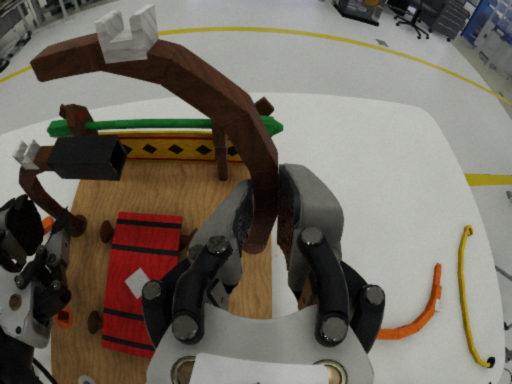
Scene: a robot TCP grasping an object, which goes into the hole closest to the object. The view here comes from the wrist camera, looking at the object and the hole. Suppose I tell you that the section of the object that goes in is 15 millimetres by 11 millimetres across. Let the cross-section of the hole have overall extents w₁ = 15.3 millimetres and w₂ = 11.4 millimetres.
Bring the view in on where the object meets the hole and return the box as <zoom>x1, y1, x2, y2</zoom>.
<zoom>210, 190, 310, 290</zoom>
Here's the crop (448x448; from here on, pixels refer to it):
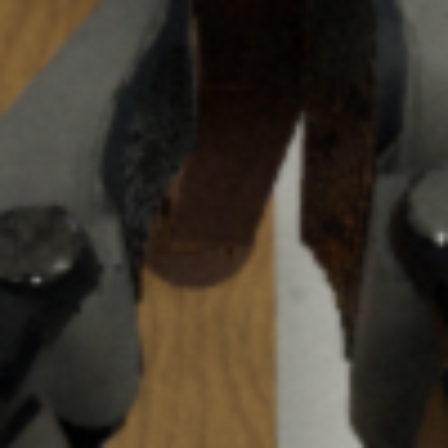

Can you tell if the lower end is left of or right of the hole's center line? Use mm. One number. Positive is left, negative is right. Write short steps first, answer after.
Lower end at (209, 223), hole at (194, 226)
Gap along the axis ≈ 32.3 mm
Pushed straight in, it lands at (196, 262)
Its miss has a component of 2.4 px right
Scale that way ≈ 4.59 px/mm
Offset = 2.4 / 4.59 = 0.5 mm
Answer: -0.5

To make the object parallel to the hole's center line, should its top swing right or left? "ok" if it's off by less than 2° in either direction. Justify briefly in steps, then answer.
Lower end at (209, 223)
50 mm back along its center line: (240, 105)
If it were straight, that would be at (241, 131)
The difference has a component of 0.3 px right
At about 6.86 px/mm, that's 0.3 / 6.86 = 0.0 mm
Its top leans asin(0.0 / 50) = 0° that way
Answer: ok

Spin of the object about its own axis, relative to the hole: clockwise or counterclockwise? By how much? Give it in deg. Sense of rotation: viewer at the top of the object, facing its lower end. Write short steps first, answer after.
Across its lower end, its midline runs from (173, 221) to (245, 225)
Matched to the hole, that would run from (173, 221) to (245, 224)
So it's rolled about 1° clockwise
Answer: 1° clockwise

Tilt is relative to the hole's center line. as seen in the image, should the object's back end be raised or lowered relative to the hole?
it should be lowered.

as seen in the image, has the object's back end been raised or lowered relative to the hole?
it's been raised.

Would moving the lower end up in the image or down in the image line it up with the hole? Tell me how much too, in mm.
8.0 mm up
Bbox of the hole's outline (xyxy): [156, 199, 230, 254]
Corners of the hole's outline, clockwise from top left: (158, 199), (230, 202), (229, 254), (156, 251)
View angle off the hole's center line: 16°
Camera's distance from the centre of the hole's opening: 23.4 cm
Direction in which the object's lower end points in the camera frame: [-0.09, 0.52, 0.85]
